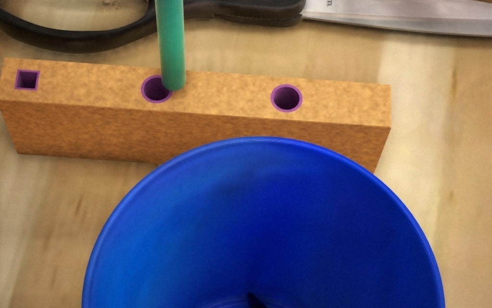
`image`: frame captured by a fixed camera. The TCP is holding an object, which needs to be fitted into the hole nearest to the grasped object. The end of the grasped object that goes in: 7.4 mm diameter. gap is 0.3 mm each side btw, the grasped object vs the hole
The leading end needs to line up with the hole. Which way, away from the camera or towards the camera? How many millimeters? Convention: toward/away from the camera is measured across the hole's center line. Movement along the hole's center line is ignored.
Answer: 0.3 mm towards
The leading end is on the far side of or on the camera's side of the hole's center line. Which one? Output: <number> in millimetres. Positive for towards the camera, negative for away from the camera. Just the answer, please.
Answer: -0.3
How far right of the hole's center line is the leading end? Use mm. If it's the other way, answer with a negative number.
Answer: 5.3
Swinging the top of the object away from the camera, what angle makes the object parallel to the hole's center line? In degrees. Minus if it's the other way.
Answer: 0.5
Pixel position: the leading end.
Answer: (173, 82)
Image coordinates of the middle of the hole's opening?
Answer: (156, 89)
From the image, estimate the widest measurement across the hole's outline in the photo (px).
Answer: 26
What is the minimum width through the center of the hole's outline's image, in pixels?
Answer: 23
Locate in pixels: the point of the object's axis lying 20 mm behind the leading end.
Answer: (172, 49)
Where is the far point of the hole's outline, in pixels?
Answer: (156, 77)
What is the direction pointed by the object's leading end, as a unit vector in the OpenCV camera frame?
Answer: [-0.04, 0.41, 0.91]
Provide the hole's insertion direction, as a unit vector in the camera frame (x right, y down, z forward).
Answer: [-0.04, 0.42, 0.91]
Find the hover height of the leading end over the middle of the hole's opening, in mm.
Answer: 2.7
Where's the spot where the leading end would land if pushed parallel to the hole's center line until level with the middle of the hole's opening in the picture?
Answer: (174, 87)
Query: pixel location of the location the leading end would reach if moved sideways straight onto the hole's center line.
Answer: (156, 84)
